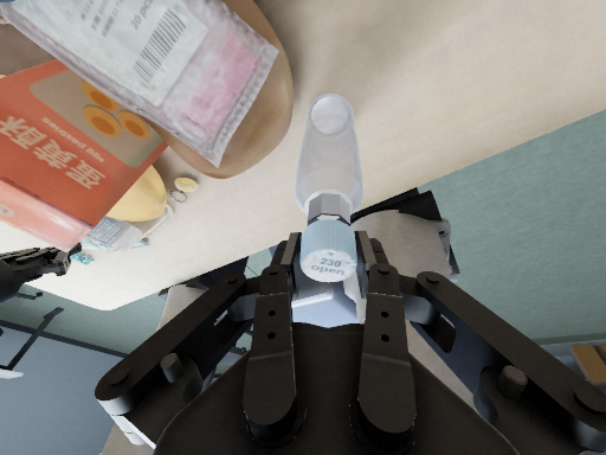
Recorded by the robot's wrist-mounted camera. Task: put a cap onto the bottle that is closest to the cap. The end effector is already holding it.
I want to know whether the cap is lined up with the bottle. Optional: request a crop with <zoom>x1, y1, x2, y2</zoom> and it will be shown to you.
<zoom>260, 180, 380, 300</zoom>
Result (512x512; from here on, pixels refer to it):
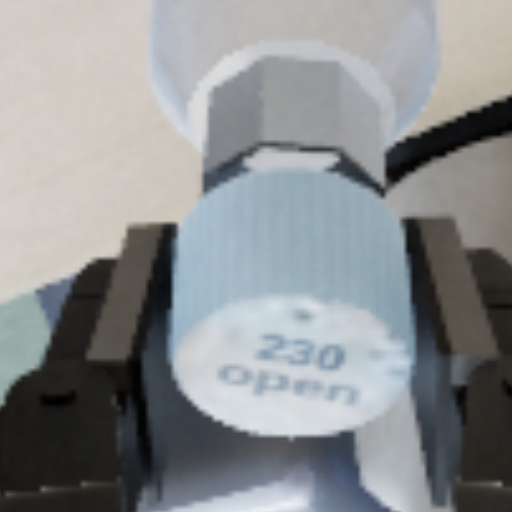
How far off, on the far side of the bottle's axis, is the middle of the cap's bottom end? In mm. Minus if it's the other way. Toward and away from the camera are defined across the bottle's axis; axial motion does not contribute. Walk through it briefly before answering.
Leading end at [289, 249], bottle at [289, 208]
Gap along the axis ≈ 3.7 mm
Pushed straight on, it lands at [290, 230]
Its miss has a component of 21.8 px away from the camera
Scale that way ≈ 4.43 px/mm
Offset = 21.8 / 4.43 = 4.9 mm
Final answer: 4.9
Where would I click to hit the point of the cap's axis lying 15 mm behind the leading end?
[290, 328]
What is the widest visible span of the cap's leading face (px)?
230
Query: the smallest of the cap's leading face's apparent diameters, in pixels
157
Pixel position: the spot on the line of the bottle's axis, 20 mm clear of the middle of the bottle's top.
[288, 319]
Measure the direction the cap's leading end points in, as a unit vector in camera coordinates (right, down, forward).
[0.07, -0.70, 0.71]
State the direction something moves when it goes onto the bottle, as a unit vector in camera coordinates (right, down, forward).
[0.08, -0.74, 0.67]
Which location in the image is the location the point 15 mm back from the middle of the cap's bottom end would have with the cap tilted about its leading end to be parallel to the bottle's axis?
[288, 332]
